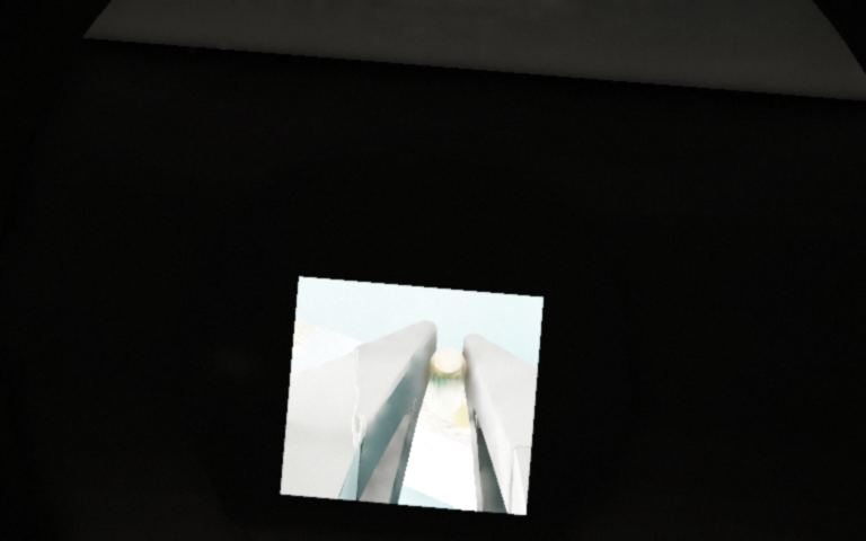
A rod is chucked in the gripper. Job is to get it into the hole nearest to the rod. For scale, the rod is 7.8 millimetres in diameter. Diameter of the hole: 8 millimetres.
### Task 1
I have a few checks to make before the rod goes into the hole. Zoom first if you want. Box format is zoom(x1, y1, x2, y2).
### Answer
zoom(390, 330, 510, 450)
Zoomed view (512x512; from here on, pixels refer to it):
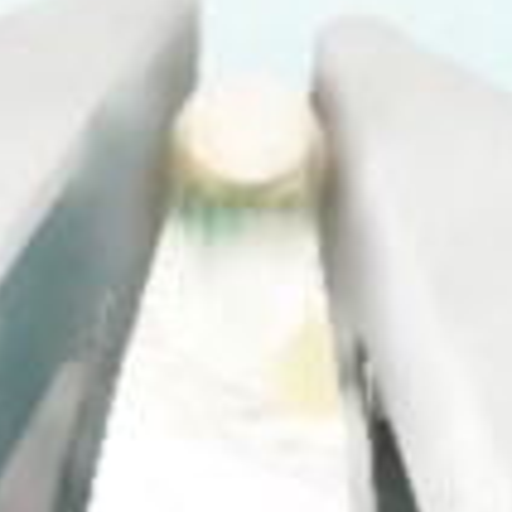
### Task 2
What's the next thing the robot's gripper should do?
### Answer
Swing the rod's top 10° left and 7° to the far side, pivoting on its lower end. Move the rod 4.4 mm right and 1.9 mm to the near side. Then slide it straight in.
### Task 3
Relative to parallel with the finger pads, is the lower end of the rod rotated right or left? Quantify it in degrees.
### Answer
0°
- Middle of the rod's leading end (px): (230, 320)
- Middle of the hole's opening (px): (325, 352)
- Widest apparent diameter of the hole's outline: 146 px
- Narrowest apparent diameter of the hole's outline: 130 px
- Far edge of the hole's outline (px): (304, 290)
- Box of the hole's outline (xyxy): [253, 287, 397, 419]
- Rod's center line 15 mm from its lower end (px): (241, 207)
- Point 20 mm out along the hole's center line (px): (270, 179)
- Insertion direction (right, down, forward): [0.17, 0.57, 0.80]
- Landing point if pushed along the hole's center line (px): (240, 348)
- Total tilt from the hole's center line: 12°
